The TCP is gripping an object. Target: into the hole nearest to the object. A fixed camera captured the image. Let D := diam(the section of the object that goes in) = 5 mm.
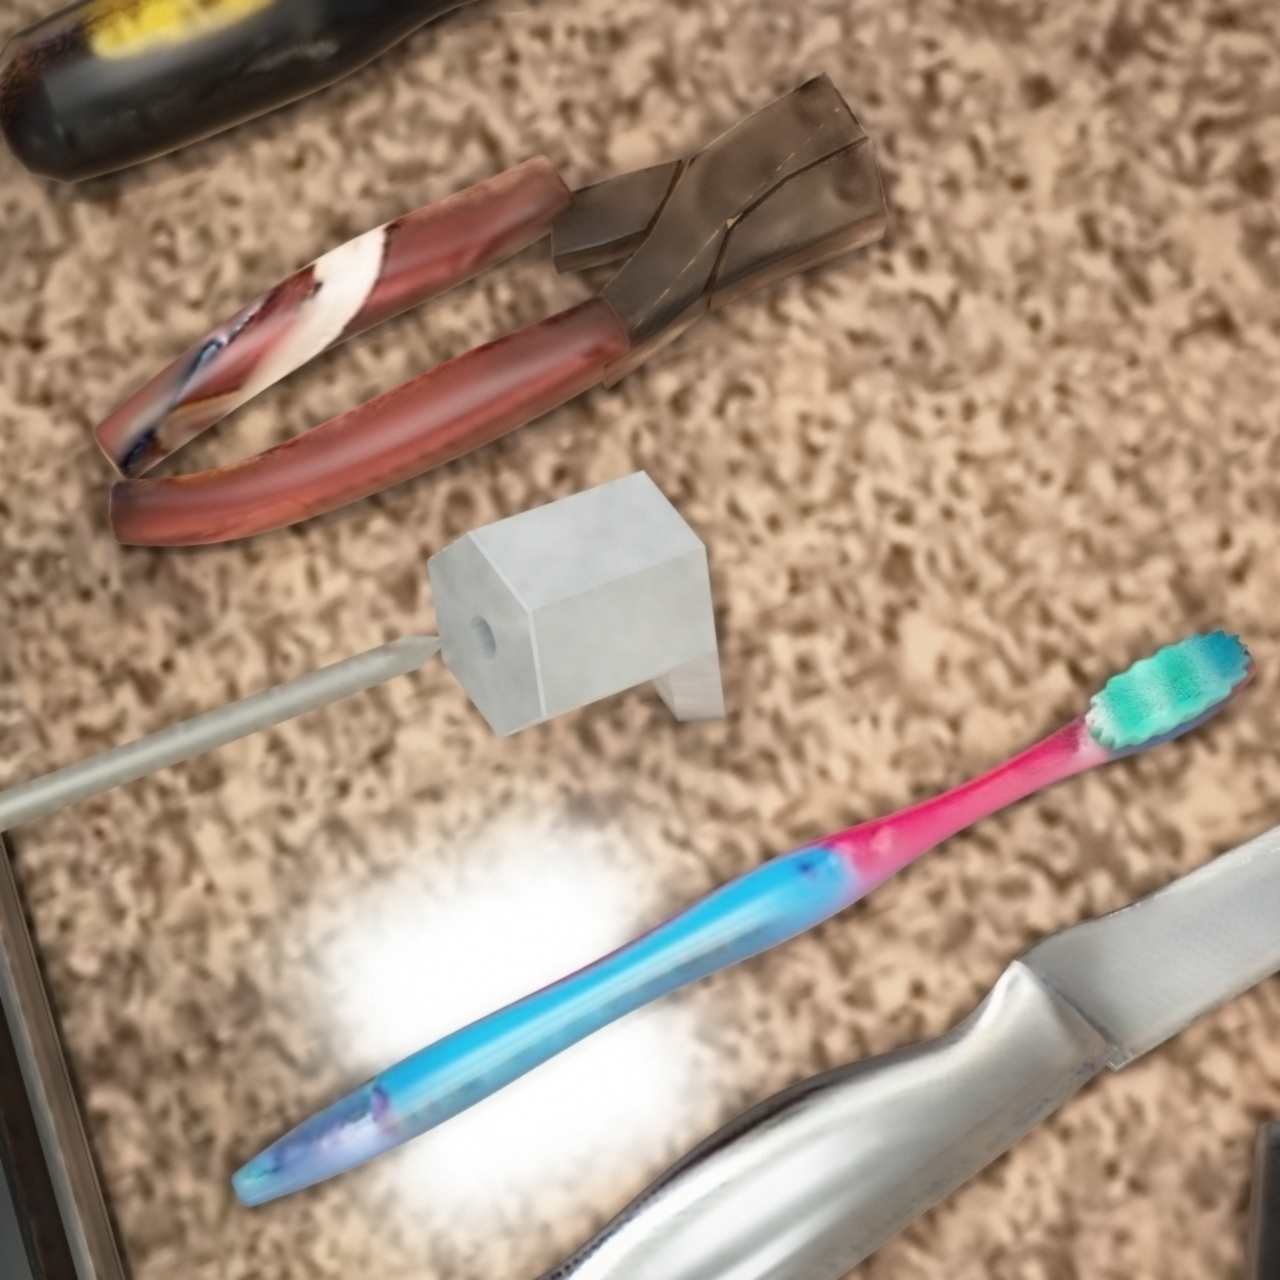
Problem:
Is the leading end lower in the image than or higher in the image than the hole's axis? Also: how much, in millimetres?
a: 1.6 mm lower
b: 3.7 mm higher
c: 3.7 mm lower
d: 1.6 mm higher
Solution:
d

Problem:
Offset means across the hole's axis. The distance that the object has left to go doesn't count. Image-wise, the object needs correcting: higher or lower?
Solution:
Lower

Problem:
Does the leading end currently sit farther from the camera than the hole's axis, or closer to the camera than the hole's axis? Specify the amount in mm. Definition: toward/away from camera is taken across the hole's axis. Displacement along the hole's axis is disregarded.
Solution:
3.3 mm farther

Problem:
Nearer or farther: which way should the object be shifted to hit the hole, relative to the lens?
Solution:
Nearer

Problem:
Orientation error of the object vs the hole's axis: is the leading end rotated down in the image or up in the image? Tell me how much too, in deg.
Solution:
1 degree up

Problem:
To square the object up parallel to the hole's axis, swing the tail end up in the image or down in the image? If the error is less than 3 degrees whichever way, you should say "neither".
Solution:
neither

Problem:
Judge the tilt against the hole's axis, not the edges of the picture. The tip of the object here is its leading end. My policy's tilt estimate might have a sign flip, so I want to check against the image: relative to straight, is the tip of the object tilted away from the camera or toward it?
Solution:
The tip is tilted toward the camera.

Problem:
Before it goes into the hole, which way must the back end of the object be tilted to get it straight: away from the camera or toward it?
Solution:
The back end must be tilted 7° toward the camera.
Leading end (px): (441, 640)
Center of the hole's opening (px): (483, 637)
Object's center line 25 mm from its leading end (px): (280, 703)
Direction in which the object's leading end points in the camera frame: [0.86, -0.35, 0.37]
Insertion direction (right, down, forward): [0.82, -0.32, 0.48]
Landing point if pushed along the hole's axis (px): (470, 630)
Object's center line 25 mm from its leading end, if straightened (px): (285, 698)
